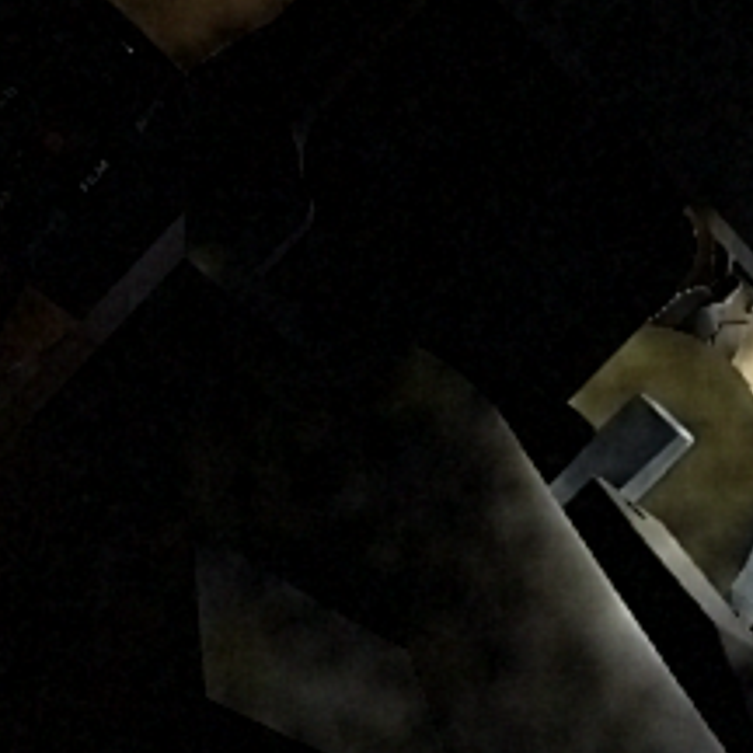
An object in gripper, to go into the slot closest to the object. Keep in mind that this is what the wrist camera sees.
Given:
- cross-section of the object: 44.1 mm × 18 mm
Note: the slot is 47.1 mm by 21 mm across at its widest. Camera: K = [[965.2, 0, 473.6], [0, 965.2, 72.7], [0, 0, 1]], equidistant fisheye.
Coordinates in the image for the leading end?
(517, 485)

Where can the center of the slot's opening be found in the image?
(591, 486)

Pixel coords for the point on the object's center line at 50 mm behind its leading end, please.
(366, 378)

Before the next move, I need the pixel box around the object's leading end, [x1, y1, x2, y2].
[446, 408, 596, 569]

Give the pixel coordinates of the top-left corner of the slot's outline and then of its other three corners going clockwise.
(491, 524), (642, 387), (697, 443), (536, 588)

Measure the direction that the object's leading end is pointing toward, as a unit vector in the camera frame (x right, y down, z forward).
[0.62, 0.66, 0.43]

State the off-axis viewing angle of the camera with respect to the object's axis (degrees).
46 degrees

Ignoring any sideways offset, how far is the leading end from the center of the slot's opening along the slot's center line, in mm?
4 mm

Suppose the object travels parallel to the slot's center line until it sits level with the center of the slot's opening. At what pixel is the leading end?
(525, 490)

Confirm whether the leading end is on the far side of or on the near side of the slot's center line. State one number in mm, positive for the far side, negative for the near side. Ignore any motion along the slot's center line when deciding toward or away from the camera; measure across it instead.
14

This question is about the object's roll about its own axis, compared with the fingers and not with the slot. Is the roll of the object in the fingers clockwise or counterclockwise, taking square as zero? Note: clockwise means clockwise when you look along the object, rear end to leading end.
Counterclockwise

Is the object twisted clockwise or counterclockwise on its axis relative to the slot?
Counterclockwise

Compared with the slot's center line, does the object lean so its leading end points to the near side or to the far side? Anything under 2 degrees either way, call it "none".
Near side

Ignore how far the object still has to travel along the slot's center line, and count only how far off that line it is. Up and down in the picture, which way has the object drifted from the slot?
Down

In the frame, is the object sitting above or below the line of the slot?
Below
